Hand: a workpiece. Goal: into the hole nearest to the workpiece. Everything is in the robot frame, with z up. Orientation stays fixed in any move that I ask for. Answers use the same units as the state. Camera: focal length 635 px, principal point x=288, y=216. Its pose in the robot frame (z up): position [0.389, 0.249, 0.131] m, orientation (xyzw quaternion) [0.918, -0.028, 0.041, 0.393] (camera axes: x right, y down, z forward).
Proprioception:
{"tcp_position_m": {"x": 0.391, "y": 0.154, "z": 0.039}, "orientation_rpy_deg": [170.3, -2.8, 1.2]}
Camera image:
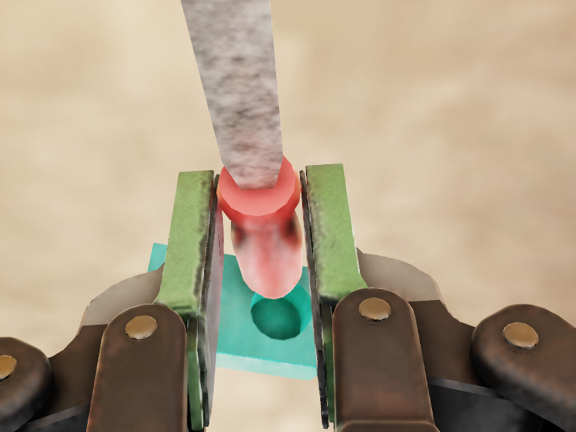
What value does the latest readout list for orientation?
[170.3, -2.8, 1.2]
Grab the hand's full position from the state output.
{"x": 0.391, "y": 0.154, "z": 0.039}
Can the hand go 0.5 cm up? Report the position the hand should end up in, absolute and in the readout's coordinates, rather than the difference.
{"x": 0.391, "y": 0.154, "z": 0.044}
